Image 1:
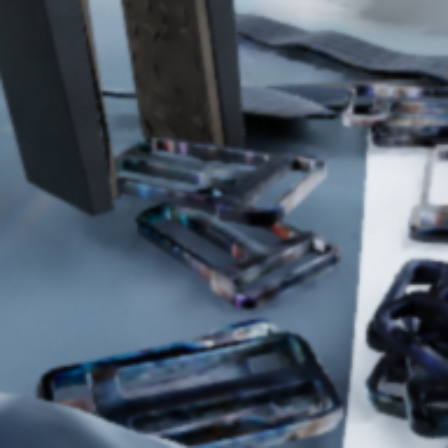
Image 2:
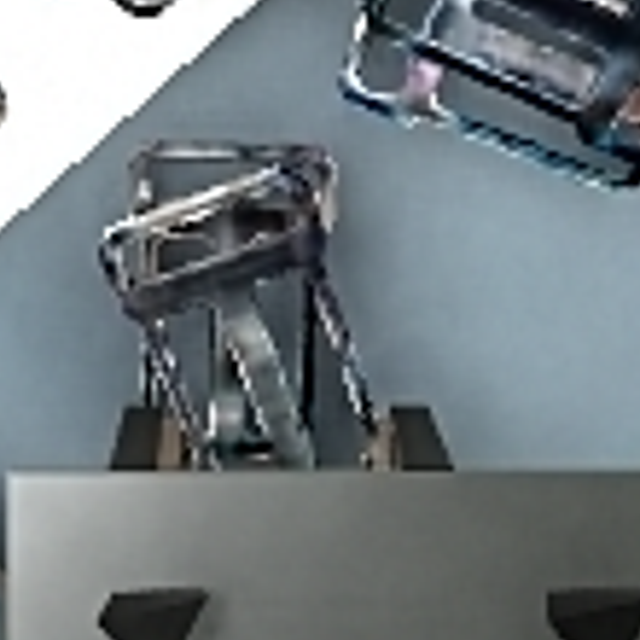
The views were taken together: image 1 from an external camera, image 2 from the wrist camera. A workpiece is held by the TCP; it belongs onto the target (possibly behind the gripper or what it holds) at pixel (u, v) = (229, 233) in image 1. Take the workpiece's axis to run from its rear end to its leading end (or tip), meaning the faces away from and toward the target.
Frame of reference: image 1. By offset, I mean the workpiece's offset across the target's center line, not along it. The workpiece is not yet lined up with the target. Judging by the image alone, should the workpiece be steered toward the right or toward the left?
Toward the right
